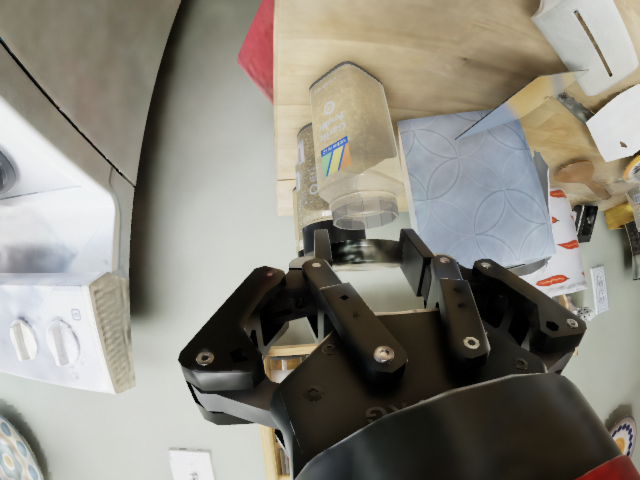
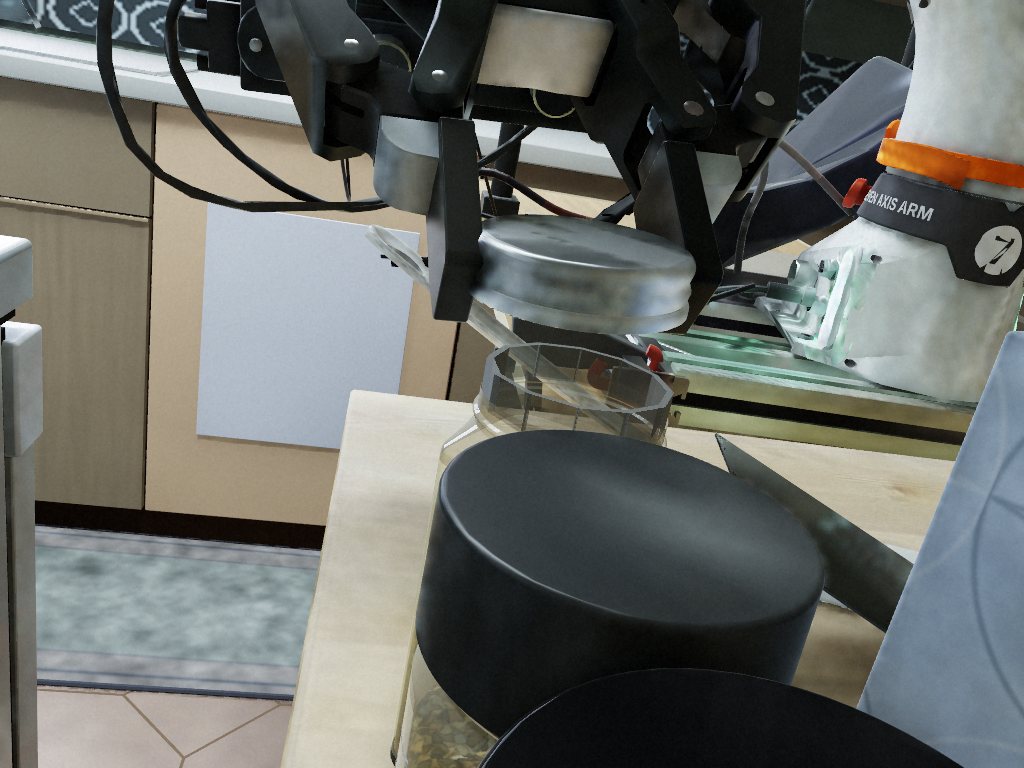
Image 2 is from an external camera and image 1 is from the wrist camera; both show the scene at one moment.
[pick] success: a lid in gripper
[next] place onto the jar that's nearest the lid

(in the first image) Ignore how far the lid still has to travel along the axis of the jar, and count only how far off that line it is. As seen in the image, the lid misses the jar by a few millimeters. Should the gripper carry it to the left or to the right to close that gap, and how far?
To the right, 3 mm

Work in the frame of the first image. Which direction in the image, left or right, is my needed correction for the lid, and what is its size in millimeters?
Right, 3 mm

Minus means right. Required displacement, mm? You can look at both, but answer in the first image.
-3 mm

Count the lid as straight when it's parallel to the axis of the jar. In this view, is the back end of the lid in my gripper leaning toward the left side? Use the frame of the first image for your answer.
Yes

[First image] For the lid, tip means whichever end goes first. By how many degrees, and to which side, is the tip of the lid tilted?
3.5° to the right

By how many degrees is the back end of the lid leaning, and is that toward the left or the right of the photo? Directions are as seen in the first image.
3.5°, toward the left.

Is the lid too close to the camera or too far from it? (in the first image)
Too close
